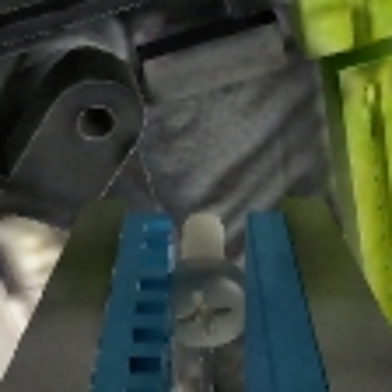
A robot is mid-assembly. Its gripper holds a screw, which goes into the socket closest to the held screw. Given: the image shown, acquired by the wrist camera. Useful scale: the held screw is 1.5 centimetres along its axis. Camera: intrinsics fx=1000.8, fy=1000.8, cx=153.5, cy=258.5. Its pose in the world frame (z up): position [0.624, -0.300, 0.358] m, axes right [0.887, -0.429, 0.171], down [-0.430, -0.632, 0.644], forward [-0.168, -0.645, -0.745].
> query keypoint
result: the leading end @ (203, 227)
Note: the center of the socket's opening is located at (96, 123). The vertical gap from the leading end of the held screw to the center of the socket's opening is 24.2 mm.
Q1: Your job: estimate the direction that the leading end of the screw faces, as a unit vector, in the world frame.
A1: [0.11, -0.24, -0.96]
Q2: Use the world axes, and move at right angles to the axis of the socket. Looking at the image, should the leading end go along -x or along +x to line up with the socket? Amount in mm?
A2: -x, 7.9 mm
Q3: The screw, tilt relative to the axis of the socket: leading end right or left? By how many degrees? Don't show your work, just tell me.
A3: Right, 9.4°
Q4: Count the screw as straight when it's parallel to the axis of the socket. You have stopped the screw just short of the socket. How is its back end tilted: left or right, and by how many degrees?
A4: Left, 9.4°
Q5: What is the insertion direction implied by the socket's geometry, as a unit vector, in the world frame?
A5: [0.00, 0.00, -1.00]
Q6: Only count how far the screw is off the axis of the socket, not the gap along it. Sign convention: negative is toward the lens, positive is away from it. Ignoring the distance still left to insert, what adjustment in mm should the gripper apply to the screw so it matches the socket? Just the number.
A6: 0.8
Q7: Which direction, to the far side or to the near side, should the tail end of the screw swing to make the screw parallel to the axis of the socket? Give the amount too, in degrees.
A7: Far side, 12.4°
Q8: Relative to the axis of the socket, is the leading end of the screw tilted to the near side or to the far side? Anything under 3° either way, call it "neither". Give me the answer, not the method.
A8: Far side
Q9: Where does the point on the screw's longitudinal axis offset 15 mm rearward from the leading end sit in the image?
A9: (203, 313)
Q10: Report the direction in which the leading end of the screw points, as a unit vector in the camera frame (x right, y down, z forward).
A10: [0.04, -0.51, 0.86]
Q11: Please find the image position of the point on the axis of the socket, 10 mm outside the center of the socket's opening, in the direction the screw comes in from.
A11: (108, 172)
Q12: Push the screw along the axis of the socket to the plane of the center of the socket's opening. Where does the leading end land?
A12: (160, 99)
